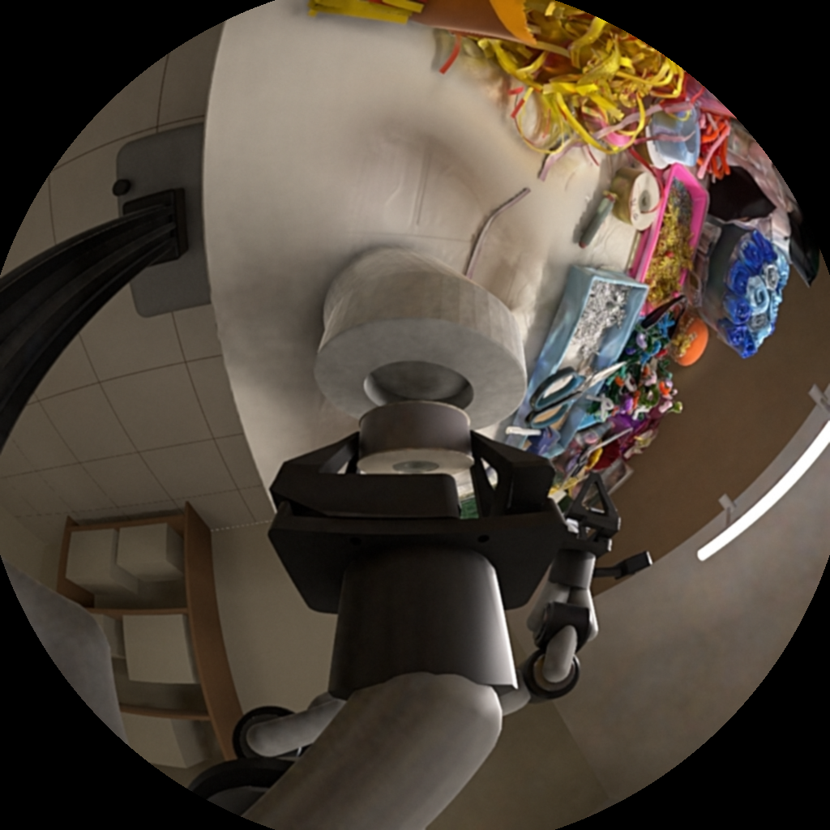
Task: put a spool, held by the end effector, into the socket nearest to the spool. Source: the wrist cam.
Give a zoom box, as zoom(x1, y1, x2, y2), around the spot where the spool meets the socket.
zoom(270, 270, 500, 500)
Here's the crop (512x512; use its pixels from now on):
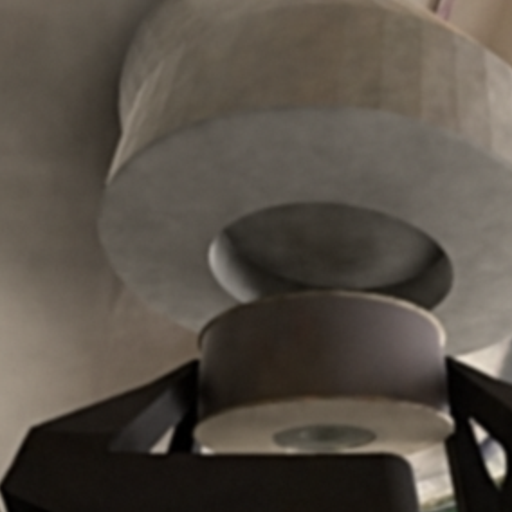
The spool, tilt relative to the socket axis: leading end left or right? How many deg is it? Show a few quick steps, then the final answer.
Leading end at (321, 346)
20 mm back along its center line: (323, 415)
If it were straight, that would be at (314, 414)
The difference has a component of 8.9 px right
At about 3.72 px/mm, that's 8.9 / 3.72 = 2.4 mm
Its rear end leans asin(2.4 / 20) = 7° that way, so its leading end points left
Answer: 7° left
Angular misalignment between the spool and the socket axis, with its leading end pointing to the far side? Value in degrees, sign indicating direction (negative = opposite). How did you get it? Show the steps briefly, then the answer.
Leading end at (321, 346)
20 mm back along its center line: (323, 415)
If it were straight, that would be at (314, 414)
The difference has a component of 0.7 px to the far side
At about 1.17 px/mm, that's 0.7 / 1.17 = 0.6 mm
Its rear end leans asin(0.6 / 20) = 2° that way, so its leading end points to the near side
Answer: -2
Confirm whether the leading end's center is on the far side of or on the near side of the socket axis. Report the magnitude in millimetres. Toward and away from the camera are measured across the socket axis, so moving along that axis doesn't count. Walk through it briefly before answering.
Leading end at (321, 346), socket at (330, 275)
Gap along the axis ≈ 20.7 mm
Pushed straight in, it lands at (328, 282)
Its miss has a component of 7.1 px to the far side
Scale that way ≈ 1.71 px/mm
Offset = 7.1 / 1.71 = 4.2 mm
Answer: 4.2 mm to the far side
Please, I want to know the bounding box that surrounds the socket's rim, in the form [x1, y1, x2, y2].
[209, 202, 453, 329]
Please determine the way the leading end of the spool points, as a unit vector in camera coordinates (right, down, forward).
[-0.02, -0.91, 0.41]
